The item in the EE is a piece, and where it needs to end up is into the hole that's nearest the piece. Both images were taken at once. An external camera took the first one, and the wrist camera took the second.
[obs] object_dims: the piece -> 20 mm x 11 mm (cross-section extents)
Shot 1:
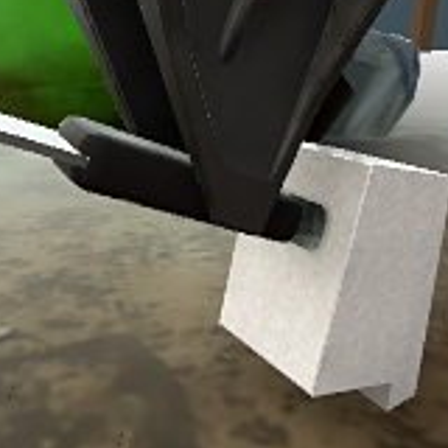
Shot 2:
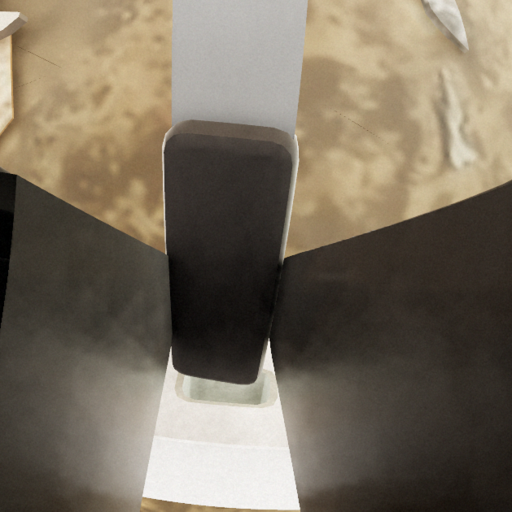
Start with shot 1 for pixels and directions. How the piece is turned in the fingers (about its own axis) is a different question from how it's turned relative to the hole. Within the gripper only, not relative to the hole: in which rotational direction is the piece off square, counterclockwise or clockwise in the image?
Clockwise

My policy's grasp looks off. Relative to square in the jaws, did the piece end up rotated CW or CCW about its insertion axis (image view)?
CW

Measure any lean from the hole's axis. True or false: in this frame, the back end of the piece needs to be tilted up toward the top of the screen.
False

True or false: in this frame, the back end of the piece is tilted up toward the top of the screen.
True

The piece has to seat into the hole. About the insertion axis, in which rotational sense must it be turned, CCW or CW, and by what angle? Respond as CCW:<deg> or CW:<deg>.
CCW:5

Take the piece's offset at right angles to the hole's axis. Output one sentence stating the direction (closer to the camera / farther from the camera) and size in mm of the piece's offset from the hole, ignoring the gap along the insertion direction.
The piece is 2.9 mm closer to the camera.

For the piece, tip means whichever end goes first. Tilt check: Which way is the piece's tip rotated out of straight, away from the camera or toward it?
The tip is rotated 2° away from the camera.

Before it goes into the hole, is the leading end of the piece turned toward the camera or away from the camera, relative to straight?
away

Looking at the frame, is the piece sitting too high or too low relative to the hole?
Too high
